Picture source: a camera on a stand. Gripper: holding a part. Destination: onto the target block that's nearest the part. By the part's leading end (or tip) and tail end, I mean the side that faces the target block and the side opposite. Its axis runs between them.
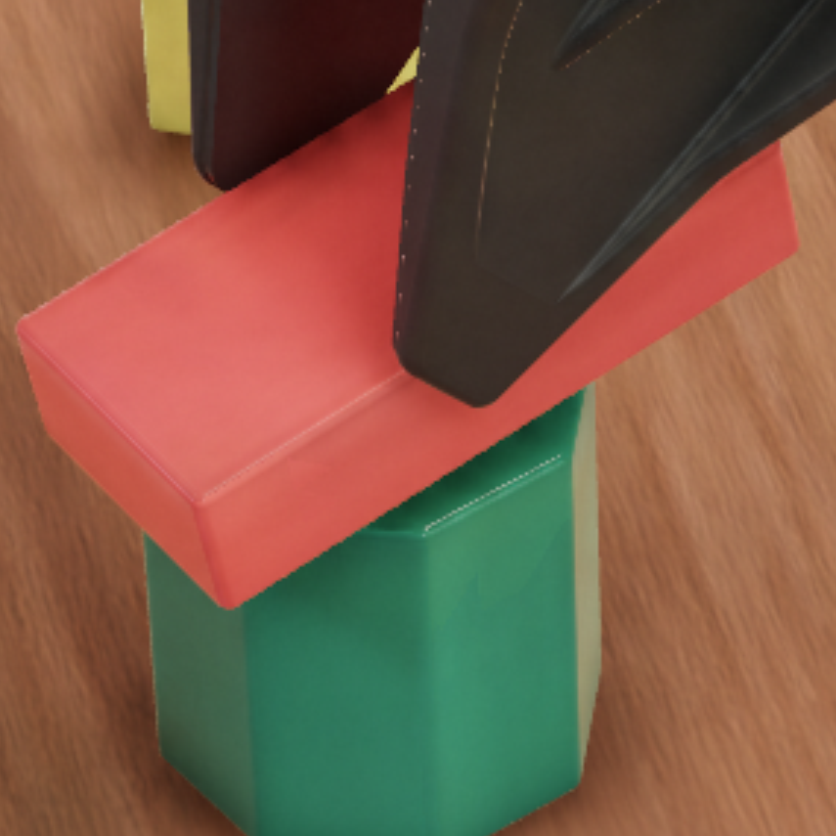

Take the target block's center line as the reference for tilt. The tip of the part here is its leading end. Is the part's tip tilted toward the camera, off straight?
No.
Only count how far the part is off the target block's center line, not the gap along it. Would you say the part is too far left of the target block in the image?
No
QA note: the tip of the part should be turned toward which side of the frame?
Left
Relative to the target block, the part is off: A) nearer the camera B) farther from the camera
A
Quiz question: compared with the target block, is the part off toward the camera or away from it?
Toward it
